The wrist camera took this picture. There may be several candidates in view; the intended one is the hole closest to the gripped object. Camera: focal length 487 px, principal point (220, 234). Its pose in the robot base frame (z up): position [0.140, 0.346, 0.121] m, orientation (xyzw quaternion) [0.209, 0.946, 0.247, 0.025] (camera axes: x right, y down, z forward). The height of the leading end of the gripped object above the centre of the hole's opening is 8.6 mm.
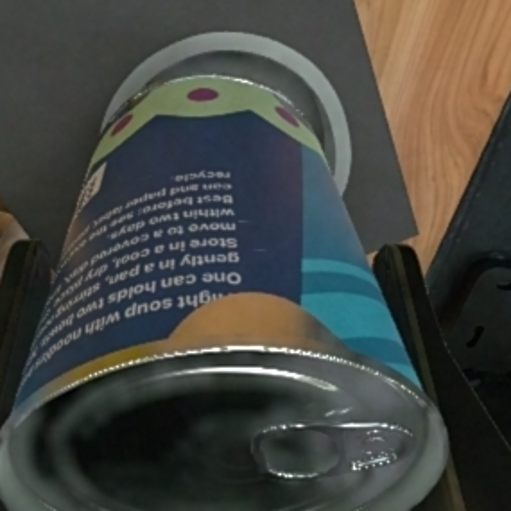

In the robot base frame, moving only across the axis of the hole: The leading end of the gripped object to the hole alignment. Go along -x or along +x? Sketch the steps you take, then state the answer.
Move right ≈ 7.2 mm, along [-0.96, 0.29, 0.00]
Move to the far side ≈ -0.9 mm, along [0.29, 0.96, 0.00]
x: 7.2 × -0.96 + -0.9 × 0.29 = -7.2 mm
Answer: -x
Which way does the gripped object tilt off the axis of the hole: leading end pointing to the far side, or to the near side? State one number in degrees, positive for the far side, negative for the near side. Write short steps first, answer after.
If it were straight, the gripped object would be seen about 22° from end-on
It's seen about 32° from end-on
Its back end leans 32 - 22 = 10° to the far side, so its leading end points to the near side
Answer: -10
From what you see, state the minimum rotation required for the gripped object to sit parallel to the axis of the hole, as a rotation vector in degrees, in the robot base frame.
[9, -5, 0]
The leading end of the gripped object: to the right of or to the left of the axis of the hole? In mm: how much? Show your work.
Leading end at (208, 180), hole at (226, 167)
Gap along the axis ≈ 8.6 mm
Pushed straight in, it lands at (208, 172)
Its miss has a component of 18.5 px left
Scale that way ≈ 2.58 px/mm
Offset = 18.5 / 2.58 = 7.2 mm
Answer: 7.2 mm left
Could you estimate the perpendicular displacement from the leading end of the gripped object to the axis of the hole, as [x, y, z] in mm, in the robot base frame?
[-7.1, 1.2, 0.0]
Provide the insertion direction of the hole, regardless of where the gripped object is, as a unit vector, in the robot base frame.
[0.00, 0.00, -1.00]
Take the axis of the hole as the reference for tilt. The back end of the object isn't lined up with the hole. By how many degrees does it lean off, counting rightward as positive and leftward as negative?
-2°
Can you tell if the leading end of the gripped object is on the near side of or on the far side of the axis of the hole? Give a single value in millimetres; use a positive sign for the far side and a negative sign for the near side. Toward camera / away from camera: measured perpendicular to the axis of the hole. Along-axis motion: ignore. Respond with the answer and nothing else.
0.9
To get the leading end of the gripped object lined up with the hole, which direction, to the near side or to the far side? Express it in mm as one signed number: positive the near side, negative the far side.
0.9
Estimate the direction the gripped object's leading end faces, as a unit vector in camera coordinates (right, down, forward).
[-0.05, -0.63, 0.78]
